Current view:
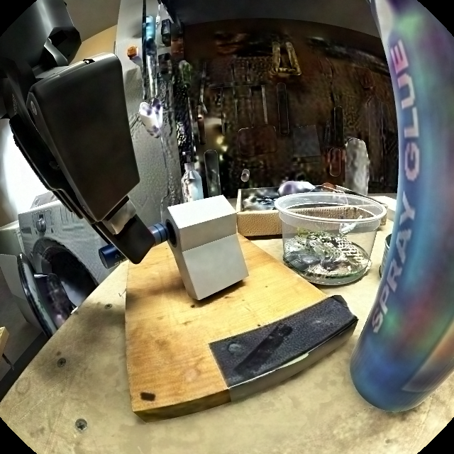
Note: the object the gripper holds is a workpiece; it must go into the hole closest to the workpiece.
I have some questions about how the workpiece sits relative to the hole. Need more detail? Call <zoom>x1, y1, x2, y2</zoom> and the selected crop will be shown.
<zoom>90, 190, 200, 300</zoom>
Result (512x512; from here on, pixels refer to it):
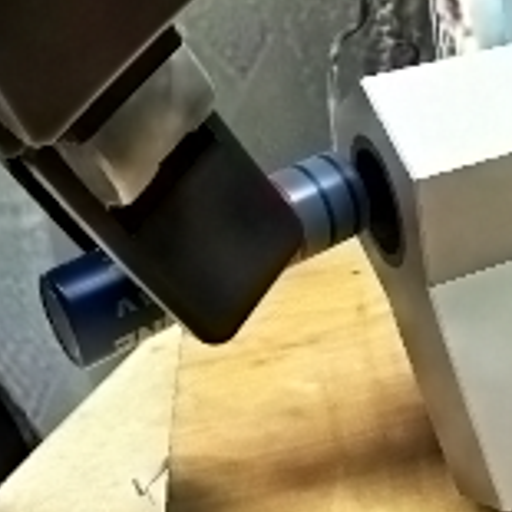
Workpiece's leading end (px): (350, 189)
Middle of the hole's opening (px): (376, 201)
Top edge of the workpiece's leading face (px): (334, 149)
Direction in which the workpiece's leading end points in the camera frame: [0.59, -0.33, 0.73]
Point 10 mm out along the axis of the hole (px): (314, 220)
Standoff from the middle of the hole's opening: 1.5 mm
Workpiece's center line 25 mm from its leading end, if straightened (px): (197, 233)
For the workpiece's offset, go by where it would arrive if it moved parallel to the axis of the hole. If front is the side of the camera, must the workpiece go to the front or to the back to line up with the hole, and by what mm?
To the front, 7.1 mm.
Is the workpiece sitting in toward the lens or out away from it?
out
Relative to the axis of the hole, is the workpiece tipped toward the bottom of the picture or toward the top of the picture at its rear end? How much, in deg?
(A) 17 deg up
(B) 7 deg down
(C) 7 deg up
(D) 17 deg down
B
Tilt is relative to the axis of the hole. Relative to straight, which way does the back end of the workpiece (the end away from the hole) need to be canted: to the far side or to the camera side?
Far side
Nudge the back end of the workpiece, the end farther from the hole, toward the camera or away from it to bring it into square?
Away from it
